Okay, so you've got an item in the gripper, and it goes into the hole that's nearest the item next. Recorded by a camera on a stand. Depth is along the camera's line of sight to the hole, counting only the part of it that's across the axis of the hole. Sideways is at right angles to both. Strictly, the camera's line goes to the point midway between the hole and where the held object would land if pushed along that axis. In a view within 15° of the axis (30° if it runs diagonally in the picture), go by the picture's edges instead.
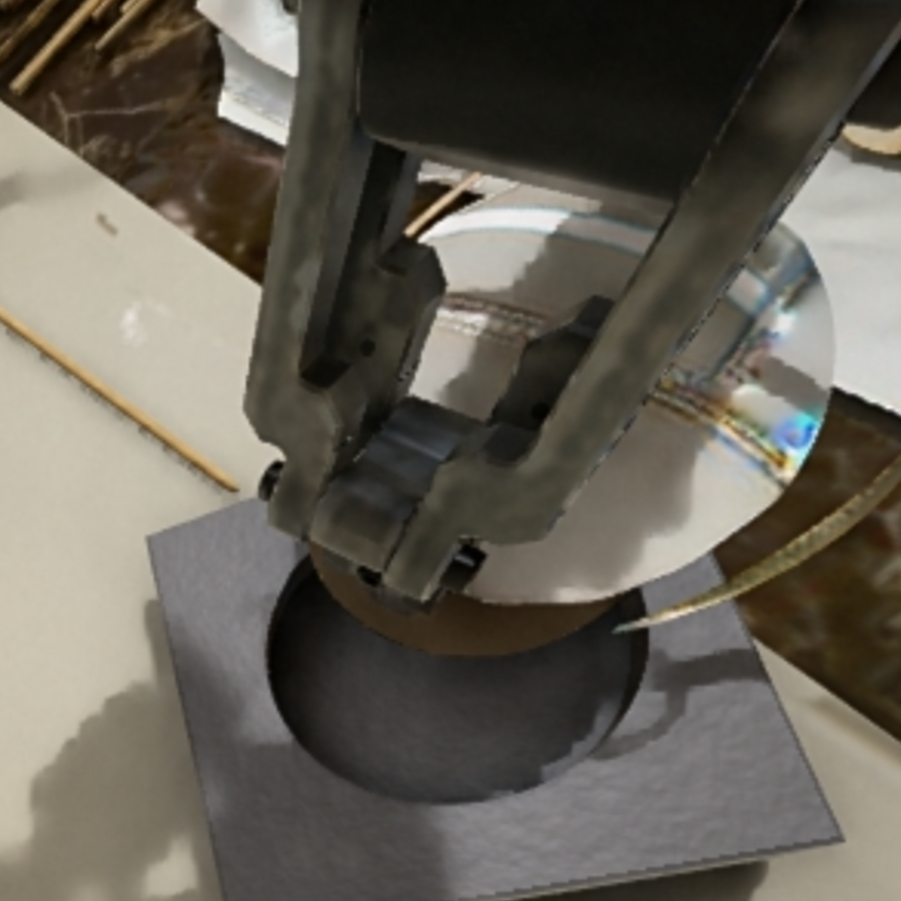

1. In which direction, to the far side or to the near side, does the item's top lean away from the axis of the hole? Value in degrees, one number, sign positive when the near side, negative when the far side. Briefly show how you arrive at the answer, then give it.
Lower end at x=477, y=494
50 mm back along its center line: x=578, y=349
If it were straight, that would be at x=535, y=317
The difference has a component of 29.0 px to the near side
At about 5.69 px/mm, that's 29.0 / 5.69 = 5.1 mm
Its top leans asin(5.1 / 50) = 6° that way, so its lower end points to the far side
Final answer: 6

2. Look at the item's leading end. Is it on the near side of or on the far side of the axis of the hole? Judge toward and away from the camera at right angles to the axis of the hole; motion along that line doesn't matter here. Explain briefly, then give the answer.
Lower end at x=477, y=494, hole at x=440, y=639
Gap along the axis ≈ 8.3 mm
Pushed straight in, it lands at x=470, y=514
Its miss has a component of 130.1 px to the far side
Scale that way ≈ 4.02 px/mm
Offset = 130.1 / 4.02 = 32.4 mm
Final answer: Far side

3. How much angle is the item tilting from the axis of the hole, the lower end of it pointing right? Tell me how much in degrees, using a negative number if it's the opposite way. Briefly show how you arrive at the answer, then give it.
Lower end at x=477, y=494
50 mm back along its center line: x=578, y=349
If it were straight, that would be at x=535, y=317
The difference has a component of 53.5 px right
At about 7.03 px/mm, that's 53.5 / 7.03 = 7.6 mm
Its top leans asin(7.6 / 50) = 9° that way, so its lower end points left
Final answer: -9

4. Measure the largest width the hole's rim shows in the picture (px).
385 px

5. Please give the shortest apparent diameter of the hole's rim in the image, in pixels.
315 px

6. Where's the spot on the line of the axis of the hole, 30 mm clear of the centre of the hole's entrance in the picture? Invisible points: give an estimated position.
x=462, y=578
